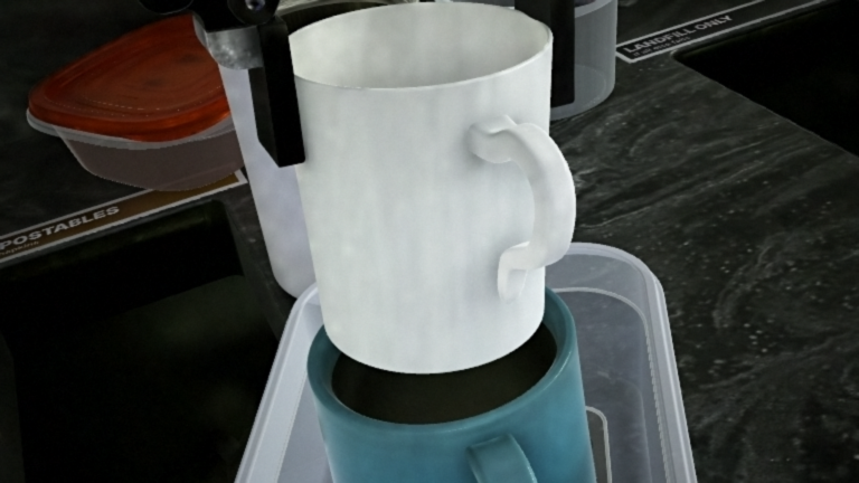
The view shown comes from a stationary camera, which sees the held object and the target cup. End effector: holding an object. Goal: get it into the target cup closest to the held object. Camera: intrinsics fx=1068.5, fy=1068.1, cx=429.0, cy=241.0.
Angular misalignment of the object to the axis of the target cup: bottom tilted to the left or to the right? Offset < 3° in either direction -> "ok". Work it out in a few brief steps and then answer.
Bottom at [433, 310]
50 mm back along its center line: [421, 156]
If it were straight, that would be at [406, 162]
The difference has a component of 16.6 px to the right
At about 3.66 px/mm, that's 16.6 / 3.66 = 4.5 mm
Its rear end leans asin(4.5 / 50) = 5° that way, so its bottom points to the left
Final answer: Left
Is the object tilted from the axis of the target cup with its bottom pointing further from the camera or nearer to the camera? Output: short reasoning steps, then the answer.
If it were straight, the object would be seen about 55° from end-on
It's seen about 58° from end-on
Its rear end leans 58 - 55 = 3° further from the camera, so its bottom points nearer to the camera
Final answer: Nearer
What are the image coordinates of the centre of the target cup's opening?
[439, 339]
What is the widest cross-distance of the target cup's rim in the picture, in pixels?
248
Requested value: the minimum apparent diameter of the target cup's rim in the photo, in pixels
148
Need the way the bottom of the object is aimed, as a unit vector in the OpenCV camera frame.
[0.07, 0.88, 0.47]
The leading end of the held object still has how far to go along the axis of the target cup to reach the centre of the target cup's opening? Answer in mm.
10.5 mm
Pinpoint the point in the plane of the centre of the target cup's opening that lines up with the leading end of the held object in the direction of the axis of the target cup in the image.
[438, 338]
